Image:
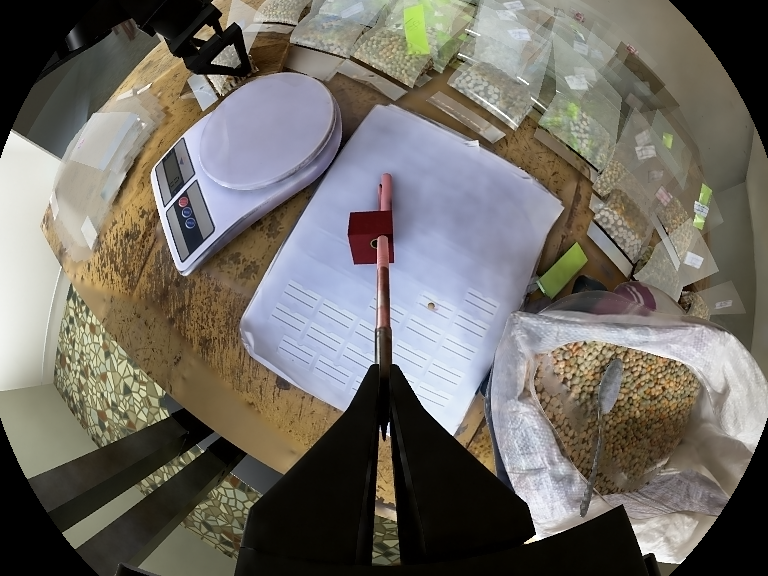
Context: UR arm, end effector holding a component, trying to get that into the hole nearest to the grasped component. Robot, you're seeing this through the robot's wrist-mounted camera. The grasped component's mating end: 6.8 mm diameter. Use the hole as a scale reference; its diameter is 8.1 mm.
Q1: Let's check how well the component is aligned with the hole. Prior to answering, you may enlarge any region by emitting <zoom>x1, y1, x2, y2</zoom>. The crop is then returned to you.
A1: <zoom>340, 200, 440, 300</zoom>
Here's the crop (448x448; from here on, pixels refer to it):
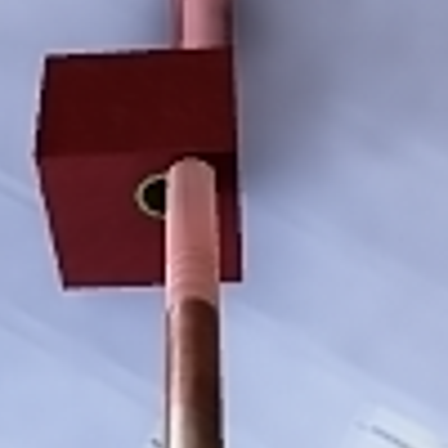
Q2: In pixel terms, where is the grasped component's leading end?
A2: (191, 173)
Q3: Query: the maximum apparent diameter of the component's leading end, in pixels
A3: 47 px
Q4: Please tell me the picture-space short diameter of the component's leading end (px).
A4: 37 px
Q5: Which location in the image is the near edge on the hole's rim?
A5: (168, 177)
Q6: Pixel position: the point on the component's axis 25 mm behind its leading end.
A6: (192, 285)
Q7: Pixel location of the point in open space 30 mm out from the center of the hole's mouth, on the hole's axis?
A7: (166, 360)
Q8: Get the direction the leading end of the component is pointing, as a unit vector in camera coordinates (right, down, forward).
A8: [-0.01, -0.71, 0.70]
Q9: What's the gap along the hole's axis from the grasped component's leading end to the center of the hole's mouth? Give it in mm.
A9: 1.4 mm
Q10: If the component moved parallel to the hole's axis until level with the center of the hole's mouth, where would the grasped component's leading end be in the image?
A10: (191, 166)
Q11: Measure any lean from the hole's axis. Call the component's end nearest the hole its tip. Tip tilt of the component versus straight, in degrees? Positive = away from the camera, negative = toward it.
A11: +11°
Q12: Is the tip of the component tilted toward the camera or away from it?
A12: away
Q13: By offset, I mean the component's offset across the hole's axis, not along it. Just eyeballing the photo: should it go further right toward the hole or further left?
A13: It should go further left.
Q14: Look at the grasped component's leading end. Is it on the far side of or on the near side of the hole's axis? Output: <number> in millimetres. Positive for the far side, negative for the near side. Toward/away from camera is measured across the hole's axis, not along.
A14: -6.4
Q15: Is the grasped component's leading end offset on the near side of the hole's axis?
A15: Yes
